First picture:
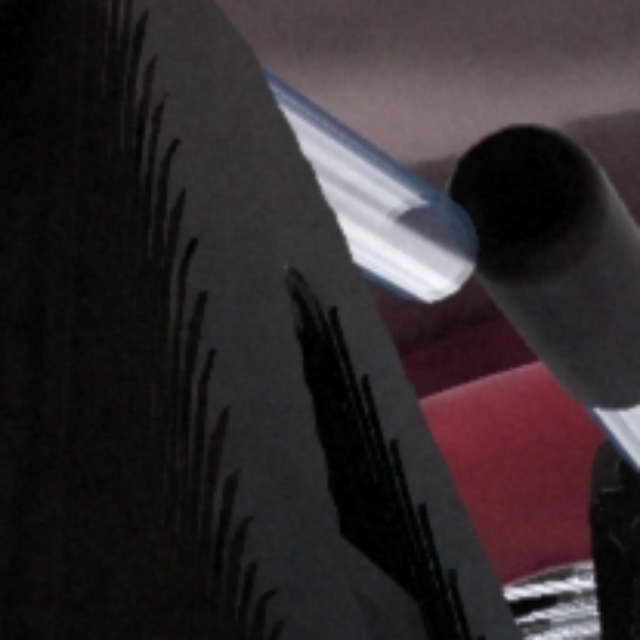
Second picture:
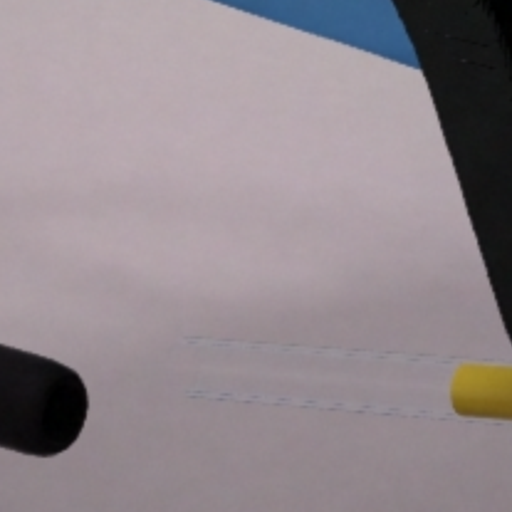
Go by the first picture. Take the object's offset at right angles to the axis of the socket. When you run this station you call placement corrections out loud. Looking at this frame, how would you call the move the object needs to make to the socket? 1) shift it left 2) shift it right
2
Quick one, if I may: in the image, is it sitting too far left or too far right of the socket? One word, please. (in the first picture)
left
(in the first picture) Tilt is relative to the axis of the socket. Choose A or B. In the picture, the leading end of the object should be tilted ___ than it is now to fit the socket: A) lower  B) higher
A
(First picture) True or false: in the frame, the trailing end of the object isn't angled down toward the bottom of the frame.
False
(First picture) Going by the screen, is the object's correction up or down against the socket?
The correction is up on the screen.
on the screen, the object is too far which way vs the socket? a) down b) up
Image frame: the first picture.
a
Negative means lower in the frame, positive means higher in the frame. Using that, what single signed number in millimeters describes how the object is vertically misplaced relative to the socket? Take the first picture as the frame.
-7.7 mm
